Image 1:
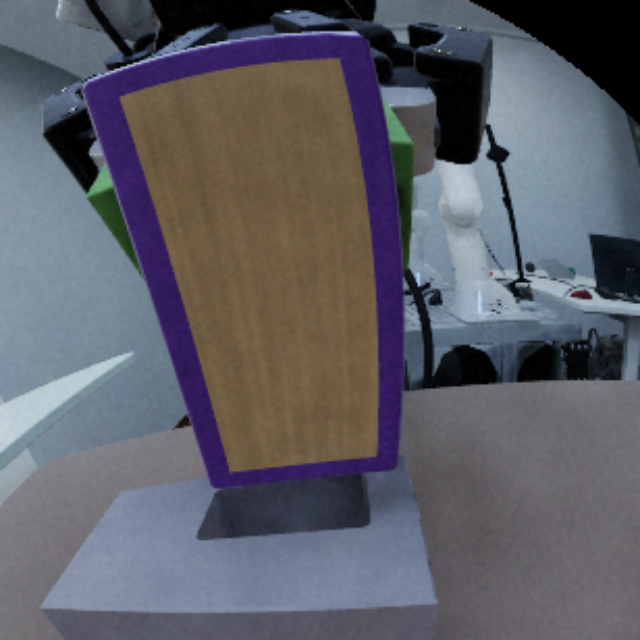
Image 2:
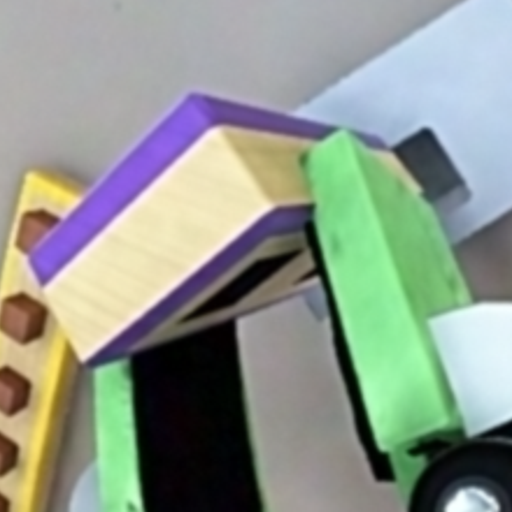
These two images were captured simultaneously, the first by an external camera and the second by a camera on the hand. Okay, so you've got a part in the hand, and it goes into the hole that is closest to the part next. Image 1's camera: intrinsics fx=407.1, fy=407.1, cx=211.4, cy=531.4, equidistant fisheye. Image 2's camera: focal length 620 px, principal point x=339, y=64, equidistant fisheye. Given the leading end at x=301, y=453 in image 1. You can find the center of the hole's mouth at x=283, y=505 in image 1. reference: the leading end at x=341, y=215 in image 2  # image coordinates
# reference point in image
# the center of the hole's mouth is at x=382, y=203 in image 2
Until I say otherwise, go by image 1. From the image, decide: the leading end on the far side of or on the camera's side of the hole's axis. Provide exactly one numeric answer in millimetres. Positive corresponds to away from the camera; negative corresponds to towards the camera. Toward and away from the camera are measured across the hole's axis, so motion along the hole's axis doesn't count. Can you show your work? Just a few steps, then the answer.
Leading end at x=301, y=453, hole at x=283, y=505
Gap along the axis ≈ 12.6 mm
Pushed straight in, it lands at x=313, y=511
Its miss has a component of 12.0 px towards the camera
Scale that way ≈ 2.85 px/mm
Offset = 12.0 / 2.85 = 4.2 mm
Final answer: -4.2
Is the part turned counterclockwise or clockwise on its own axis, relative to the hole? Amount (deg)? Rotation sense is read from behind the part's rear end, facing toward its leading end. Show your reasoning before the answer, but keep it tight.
Across its leading end, its midline runs from x=214, y=464 to x=387, y=445
Matched to the hole, that would run from x=216, y=457 to x=390, y=452
So it's rolled about 8° counterclockwise
Final answer: 8° counterclockwise
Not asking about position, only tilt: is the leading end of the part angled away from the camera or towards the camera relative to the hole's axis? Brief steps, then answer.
If it were straight, the part would be seen about 63° from end-on
It's seen about 52° from end-on
Its rear end leans 63 - 52 = 11° towards the camera, so its leading end points away from the camera
Final answer: Away
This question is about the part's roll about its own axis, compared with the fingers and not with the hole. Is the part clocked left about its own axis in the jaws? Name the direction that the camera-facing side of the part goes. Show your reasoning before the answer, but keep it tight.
Across its leading end, its midline runs from x=214, y=464 to x=387, y=445
Square in the fingers, that would run from x=216, y=455 to x=390, y=453
So it's rolled about 9° right
Final answer: No
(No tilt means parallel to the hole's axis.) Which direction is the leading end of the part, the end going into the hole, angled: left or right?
left
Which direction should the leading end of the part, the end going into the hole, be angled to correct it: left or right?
right
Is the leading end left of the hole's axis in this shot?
No
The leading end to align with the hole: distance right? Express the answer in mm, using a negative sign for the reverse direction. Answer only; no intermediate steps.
-5.4
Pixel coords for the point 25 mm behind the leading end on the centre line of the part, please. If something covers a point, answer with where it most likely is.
x=282, y=318
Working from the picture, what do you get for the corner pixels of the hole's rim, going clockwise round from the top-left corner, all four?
x=216, y=489, x=365, y=472, x=371, y=526, x=193, y=541
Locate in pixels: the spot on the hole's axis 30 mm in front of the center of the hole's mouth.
x=245, y=362
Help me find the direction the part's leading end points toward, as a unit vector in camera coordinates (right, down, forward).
[0.23, 0.66, 0.72]
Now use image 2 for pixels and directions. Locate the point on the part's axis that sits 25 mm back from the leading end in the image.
x=286, y=223
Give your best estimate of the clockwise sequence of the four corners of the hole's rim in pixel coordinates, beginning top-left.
x=293, y=207, x=428, y=123, x=475, y=197, x=338, y=279
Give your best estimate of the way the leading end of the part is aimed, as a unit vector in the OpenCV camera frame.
[0.34, 0.17, 0.92]
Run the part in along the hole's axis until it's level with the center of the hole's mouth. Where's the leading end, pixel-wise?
x=350, y=206
